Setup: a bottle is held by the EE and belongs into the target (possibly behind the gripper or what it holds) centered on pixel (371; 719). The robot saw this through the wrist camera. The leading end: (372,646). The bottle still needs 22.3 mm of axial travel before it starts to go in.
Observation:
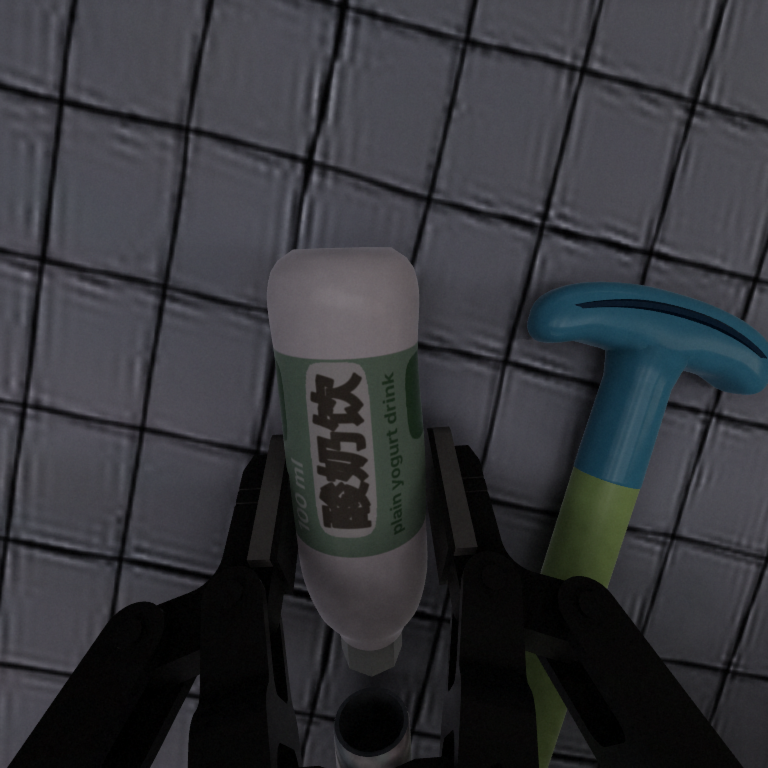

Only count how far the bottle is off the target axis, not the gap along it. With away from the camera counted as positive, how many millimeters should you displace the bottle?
-4 mm
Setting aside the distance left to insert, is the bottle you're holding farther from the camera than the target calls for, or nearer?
Farther
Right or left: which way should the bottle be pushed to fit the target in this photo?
It should be pushed to the left.
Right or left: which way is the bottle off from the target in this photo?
It's off to the right.
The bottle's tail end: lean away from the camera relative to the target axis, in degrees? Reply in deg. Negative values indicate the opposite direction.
-12
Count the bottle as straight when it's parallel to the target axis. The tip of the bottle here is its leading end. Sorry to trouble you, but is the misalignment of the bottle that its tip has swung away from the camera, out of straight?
Yes
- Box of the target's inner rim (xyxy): [339, 691, 403, 752]
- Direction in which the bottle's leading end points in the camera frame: [0.04, 0.95, 0.32]
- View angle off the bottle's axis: 39°
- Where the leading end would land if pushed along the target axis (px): (377,706)
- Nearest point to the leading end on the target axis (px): (366,657)
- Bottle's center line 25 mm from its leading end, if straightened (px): (366,576)
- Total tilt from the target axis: 12°
